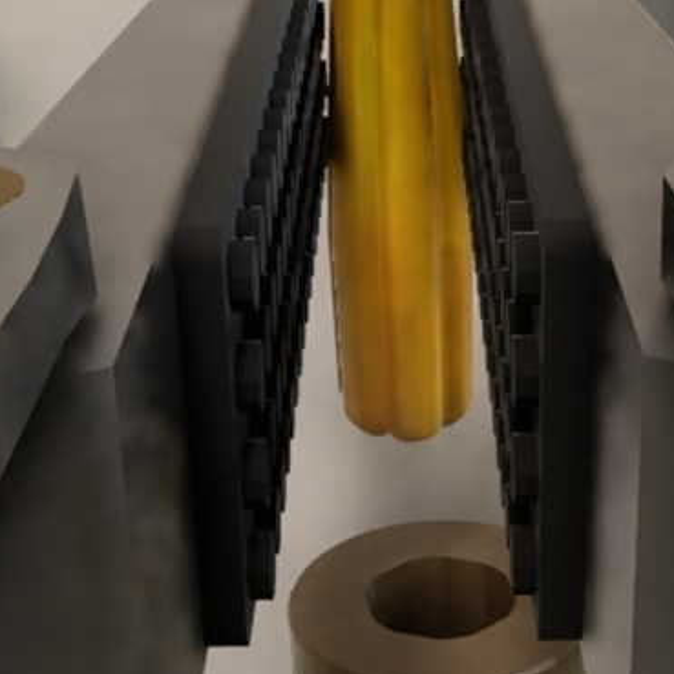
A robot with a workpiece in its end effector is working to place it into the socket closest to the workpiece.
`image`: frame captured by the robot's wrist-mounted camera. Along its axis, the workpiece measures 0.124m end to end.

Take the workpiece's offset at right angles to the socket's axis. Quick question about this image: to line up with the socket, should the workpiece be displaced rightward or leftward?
It should be displaced rightward.

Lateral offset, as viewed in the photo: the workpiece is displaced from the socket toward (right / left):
Left

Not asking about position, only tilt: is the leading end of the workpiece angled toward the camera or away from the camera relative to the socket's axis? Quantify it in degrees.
Away, 17°

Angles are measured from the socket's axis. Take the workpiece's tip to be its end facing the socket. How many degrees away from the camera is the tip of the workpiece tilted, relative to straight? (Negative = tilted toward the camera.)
17°

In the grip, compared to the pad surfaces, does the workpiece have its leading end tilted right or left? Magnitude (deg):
Right, 1°

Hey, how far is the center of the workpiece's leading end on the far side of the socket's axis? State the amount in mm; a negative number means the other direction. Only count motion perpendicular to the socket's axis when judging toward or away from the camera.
-0.2
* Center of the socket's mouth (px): [440, 596]
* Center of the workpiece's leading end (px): [405, 408]
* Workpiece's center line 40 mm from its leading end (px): [391, 40]
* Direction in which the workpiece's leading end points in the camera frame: [0.03, 0.77, 0.64]
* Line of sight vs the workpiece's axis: 47°
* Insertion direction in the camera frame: [0.03, 0.92, 0.38]
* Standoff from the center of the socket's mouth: 21.1 mm
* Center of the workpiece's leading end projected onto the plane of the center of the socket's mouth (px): [412, 598]
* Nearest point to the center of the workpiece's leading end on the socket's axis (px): [435, 406]
